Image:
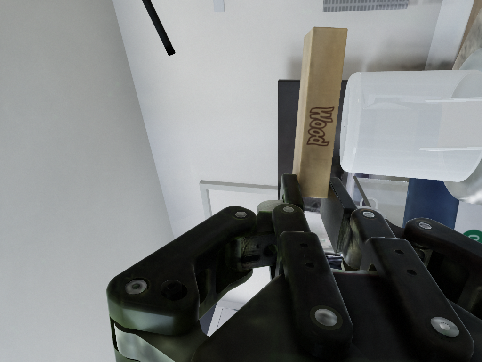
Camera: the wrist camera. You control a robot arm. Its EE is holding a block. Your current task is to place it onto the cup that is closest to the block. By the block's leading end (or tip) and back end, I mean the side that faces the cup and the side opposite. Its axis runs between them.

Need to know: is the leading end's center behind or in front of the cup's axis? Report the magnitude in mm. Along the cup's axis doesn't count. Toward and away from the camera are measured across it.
Unclear from this view: somewhere between 6.0 mm in front and 18.0 mm behind. I'd look again from closer, or from another side.
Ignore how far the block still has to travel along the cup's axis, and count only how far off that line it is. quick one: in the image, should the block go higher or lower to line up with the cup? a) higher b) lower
b
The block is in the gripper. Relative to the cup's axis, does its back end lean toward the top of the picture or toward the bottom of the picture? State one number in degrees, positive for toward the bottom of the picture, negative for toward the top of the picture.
-1
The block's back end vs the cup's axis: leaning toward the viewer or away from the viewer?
toward
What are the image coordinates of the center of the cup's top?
(344, 122)
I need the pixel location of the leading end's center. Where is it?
(330, 117)
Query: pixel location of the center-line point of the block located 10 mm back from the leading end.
(310, 116)
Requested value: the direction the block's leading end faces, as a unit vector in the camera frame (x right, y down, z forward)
[1.00, 0.05, -0.02]
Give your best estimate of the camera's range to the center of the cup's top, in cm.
15.9 cm
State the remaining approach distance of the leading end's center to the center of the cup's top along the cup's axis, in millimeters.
5.8 mm
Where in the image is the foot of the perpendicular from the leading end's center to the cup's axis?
(331, 122)
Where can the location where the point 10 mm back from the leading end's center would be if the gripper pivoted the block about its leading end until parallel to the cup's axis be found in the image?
(309, 116)
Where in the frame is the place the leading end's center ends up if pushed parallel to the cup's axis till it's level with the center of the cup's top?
(343, 117)
